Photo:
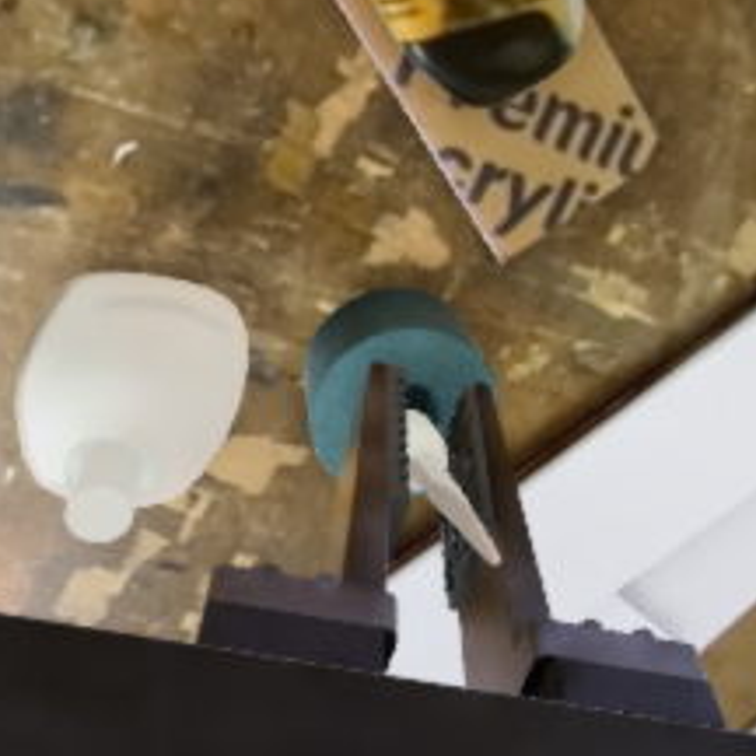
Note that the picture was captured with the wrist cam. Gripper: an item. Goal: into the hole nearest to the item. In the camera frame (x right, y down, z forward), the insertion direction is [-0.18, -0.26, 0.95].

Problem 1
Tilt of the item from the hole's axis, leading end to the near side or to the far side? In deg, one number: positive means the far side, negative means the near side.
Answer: 20

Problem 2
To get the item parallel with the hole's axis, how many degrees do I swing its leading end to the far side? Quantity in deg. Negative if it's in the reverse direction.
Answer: -20

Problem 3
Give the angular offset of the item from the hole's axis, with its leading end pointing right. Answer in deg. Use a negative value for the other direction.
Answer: -5

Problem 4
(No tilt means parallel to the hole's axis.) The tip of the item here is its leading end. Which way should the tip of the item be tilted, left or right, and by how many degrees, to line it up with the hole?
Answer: Right, 5 degrees

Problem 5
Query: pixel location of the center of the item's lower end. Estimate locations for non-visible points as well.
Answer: [404, 442]

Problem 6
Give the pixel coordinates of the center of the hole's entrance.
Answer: [406, 416]

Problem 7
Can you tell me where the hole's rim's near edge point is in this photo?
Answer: [397, 385]

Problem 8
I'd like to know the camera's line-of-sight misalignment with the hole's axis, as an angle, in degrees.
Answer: 32

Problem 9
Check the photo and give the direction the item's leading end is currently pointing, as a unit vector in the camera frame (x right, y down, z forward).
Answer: [-0.18, 0.09, 0.98]

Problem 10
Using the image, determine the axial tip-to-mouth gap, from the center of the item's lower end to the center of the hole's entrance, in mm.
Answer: 11

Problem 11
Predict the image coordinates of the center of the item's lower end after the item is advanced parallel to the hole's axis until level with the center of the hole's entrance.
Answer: [396, 416]

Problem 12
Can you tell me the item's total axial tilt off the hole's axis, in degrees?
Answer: 20
